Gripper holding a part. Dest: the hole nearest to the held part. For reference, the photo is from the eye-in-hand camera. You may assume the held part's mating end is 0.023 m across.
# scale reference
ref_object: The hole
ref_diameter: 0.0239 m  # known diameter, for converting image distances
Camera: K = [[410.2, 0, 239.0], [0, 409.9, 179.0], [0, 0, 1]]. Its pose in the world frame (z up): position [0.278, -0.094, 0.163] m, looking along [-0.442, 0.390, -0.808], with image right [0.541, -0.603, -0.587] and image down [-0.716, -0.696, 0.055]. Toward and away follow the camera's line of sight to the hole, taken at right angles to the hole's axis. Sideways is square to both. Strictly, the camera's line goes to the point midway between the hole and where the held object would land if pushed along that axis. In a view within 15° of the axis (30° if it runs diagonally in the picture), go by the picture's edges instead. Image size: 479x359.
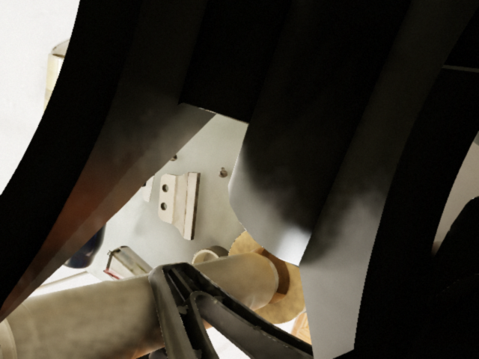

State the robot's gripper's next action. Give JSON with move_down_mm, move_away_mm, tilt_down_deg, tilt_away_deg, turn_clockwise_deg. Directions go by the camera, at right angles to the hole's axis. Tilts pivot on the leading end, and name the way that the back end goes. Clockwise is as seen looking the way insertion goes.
{"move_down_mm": 0.2, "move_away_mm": -1.9, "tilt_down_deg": 4, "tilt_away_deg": 2, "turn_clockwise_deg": 0}
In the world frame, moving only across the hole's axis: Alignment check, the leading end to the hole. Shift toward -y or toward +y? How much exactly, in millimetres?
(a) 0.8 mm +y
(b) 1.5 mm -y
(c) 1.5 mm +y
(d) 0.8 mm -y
d
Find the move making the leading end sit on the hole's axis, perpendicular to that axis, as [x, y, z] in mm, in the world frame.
[1.8, -0.8, 0.0]
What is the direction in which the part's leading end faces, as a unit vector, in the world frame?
[-0.05, -0.06, -1.00]
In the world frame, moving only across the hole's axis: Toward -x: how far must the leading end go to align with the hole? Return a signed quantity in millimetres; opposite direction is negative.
-1.8
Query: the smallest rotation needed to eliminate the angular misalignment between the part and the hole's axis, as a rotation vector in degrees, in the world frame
[3, -3, 0]
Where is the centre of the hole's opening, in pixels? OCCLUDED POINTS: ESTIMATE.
[265, 275]
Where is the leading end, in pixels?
[259, 277]
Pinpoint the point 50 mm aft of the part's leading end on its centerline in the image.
[175, 303]
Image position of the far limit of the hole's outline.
[245, 284]
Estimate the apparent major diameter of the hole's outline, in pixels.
58 px
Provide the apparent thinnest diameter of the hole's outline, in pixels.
45 px
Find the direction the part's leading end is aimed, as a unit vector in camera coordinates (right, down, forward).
[0.59, 0.02, 0.81]
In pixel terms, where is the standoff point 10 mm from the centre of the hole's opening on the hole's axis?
[251, 281]
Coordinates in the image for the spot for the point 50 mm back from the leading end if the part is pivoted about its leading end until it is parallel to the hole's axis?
[176, 315]
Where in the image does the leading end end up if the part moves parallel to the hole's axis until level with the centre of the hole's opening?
[261, 276]
